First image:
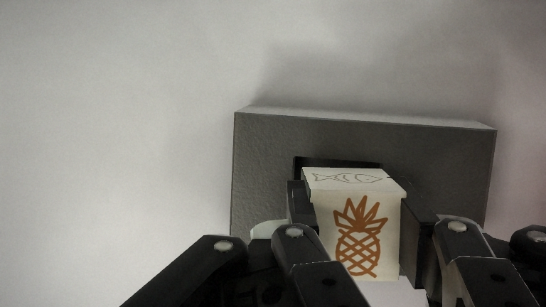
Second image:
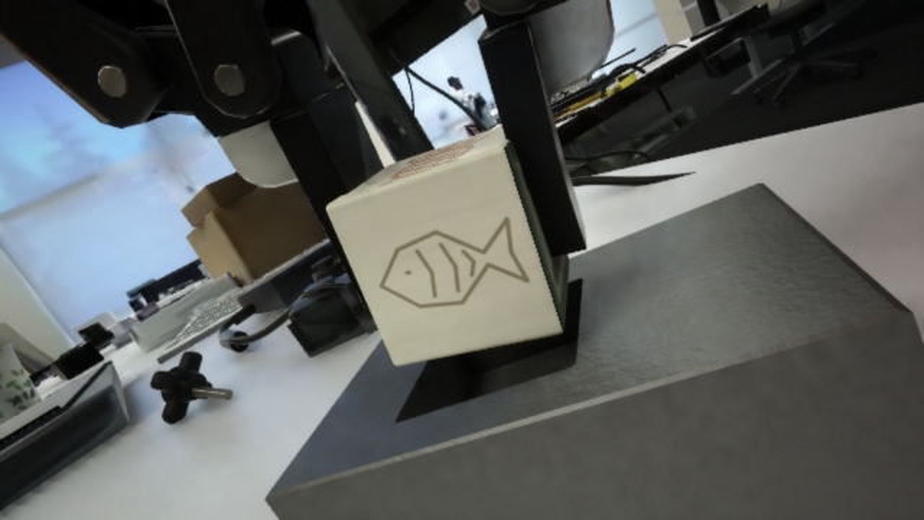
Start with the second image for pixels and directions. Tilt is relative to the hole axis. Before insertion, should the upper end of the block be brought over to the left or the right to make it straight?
left
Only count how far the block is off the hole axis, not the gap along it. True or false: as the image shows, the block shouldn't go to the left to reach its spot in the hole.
False
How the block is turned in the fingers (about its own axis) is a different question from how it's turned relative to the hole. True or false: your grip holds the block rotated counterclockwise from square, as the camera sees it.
False
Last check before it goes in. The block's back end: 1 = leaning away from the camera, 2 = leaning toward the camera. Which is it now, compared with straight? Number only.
2
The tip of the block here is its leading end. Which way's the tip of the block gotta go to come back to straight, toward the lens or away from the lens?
Toward
